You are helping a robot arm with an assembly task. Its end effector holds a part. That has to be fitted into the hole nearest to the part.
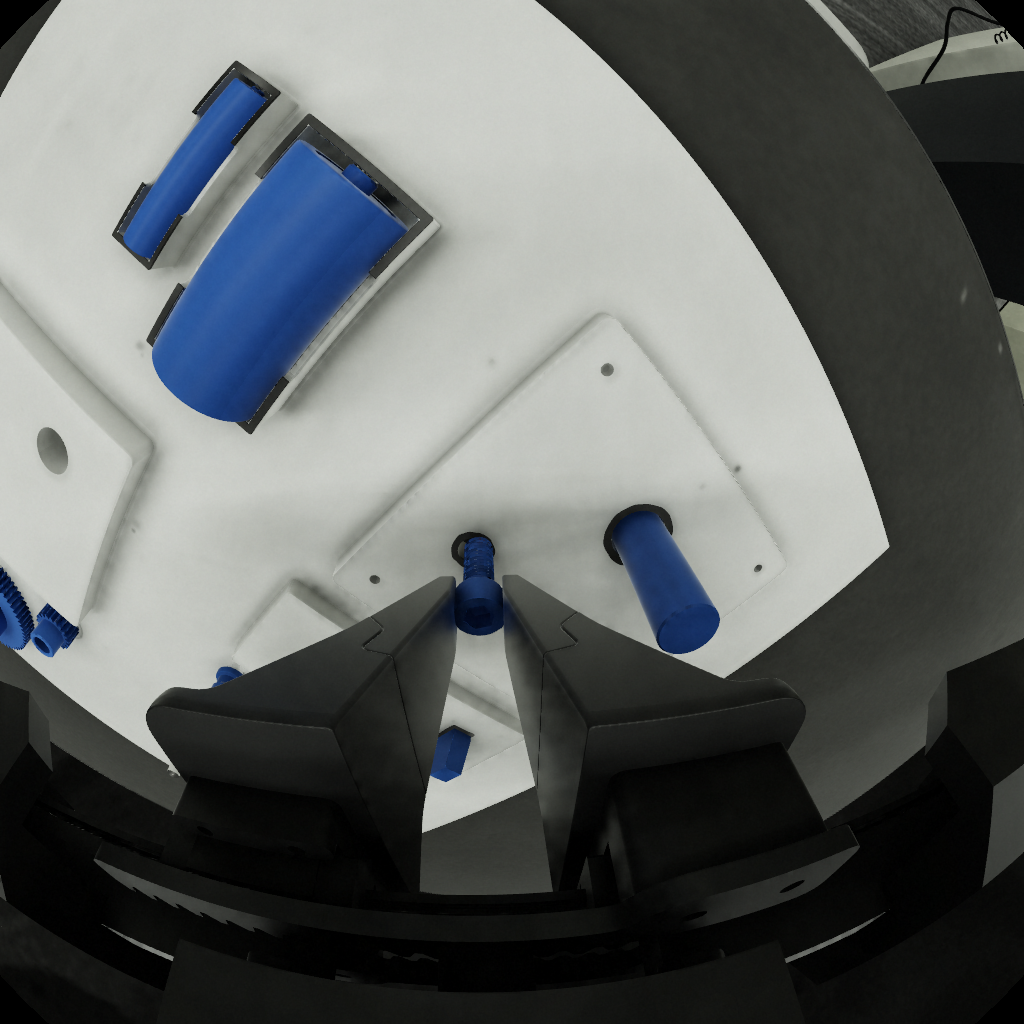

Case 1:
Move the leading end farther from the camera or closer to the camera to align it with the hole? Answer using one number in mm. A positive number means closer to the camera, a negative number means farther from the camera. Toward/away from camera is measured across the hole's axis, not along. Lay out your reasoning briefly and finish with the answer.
Leading end at (478, 548), hole at (473, 550)
Gap along the axis ≈ 2.0 mm
Pushed straight in, it lands at (478, 544)
Its miss has a component of 5.9 px closer to the camera
Scale that way ≈ 2.87 px/mm
Offset = 5.9 / 2.87 = 2.1 mm
=> -2.1
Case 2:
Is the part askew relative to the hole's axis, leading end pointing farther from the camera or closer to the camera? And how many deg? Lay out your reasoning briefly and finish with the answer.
Leading end at (478, 548)
20 mm back along its center line: (479, 595)
If it were straight, that would be at (479, 593)
The difference has a component of 1.4 px farther from the camera
At about 3.07 px/mm, that's 1.4 / 3.07 = 0.5 mm
Its tail end leans asin(0.5 / 20) = 1° that way, so its leading end points closer to the camera
=> Closer, 1°
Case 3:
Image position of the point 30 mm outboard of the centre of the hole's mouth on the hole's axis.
(473, 621)
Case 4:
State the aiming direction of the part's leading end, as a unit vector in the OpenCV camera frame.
[-0.06, -0.52, 0.85]
